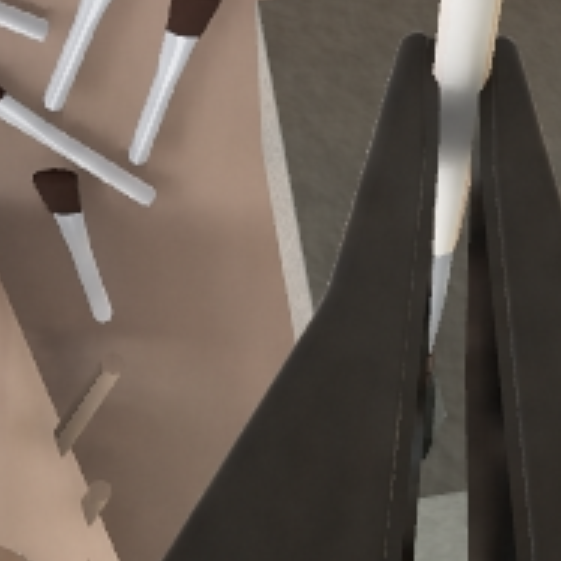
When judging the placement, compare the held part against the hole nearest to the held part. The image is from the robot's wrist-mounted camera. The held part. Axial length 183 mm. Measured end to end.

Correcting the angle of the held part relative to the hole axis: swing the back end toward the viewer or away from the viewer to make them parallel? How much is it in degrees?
away, 13 deg

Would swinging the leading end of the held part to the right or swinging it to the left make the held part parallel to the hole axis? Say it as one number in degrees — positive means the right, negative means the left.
1

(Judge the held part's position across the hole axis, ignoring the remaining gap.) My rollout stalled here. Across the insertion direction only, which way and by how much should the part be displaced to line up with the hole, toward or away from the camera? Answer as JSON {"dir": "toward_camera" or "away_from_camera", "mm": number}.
{"dir": "toward_camera", "mm": 2.5}

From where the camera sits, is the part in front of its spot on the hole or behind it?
behind

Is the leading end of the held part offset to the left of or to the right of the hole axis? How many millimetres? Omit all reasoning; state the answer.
right, 0.4 mm
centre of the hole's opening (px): [416, 417]
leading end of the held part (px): [423, 361]
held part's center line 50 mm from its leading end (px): [444, 205]
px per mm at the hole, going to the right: 9.0
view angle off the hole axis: 27 deg
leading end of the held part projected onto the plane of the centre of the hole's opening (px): [420, 397]
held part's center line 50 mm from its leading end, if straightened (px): [440, 96]
